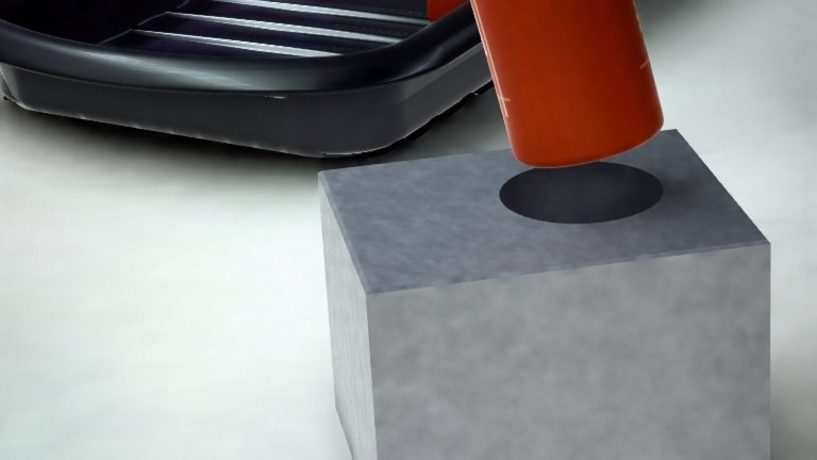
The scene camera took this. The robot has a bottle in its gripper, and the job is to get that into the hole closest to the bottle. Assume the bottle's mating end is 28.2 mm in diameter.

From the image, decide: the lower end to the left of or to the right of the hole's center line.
Right
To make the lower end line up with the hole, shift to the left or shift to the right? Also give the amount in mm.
2 mm left
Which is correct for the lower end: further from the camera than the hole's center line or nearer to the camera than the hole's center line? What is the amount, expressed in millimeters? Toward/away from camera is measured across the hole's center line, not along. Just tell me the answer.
1 mm nearer
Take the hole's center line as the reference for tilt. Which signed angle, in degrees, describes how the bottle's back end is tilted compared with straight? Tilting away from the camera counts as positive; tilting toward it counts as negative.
+5°
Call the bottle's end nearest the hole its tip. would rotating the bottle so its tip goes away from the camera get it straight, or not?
yes
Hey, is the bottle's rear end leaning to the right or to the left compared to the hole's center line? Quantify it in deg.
13° left
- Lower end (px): (592, 145)
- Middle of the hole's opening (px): (581, 191)
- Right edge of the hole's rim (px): (663, 189)
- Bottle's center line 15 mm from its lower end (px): (571, 68)
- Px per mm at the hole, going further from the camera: 2.1
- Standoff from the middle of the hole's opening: 9 mm
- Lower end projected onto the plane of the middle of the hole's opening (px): (593, 192)
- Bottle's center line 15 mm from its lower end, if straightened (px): (589, 67)
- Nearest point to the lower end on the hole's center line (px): (579, 144)
